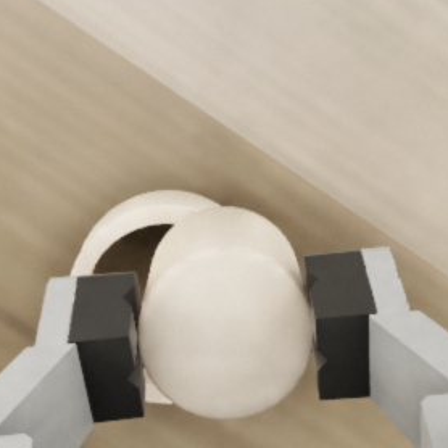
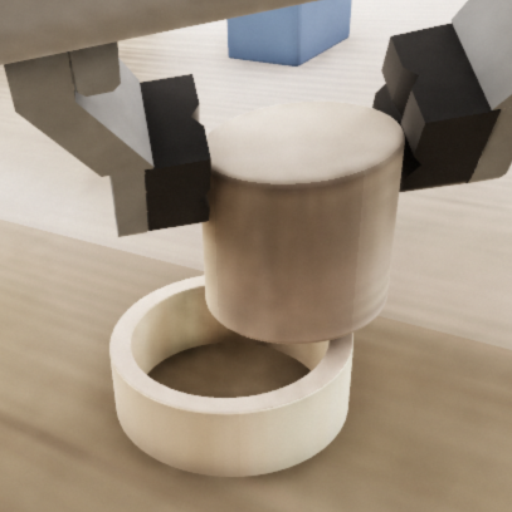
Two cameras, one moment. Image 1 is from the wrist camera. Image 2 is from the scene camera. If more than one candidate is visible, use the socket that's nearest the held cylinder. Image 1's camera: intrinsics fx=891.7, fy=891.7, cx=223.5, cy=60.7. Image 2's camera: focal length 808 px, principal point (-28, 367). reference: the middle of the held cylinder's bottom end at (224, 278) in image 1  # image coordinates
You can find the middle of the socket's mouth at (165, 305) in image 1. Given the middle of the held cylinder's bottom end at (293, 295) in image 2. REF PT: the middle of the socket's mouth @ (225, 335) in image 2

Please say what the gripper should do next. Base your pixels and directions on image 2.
Move the held cylinder 11.0 mm left and 7.6 mm to the near side. Then push it straight in.
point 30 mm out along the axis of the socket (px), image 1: (156, 368)
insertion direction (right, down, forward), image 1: [-0.01, -0.08, 1.00]
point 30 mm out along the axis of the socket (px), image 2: (221, 177)
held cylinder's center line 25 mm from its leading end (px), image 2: (296, 162)
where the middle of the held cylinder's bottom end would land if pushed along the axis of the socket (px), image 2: (292, 309)
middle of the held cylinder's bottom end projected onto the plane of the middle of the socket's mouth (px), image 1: (224, 273)
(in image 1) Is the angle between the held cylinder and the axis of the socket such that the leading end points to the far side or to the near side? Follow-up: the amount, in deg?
0 deg
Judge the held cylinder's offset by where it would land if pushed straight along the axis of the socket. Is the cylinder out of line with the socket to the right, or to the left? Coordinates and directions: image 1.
right
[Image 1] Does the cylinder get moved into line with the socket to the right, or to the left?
left
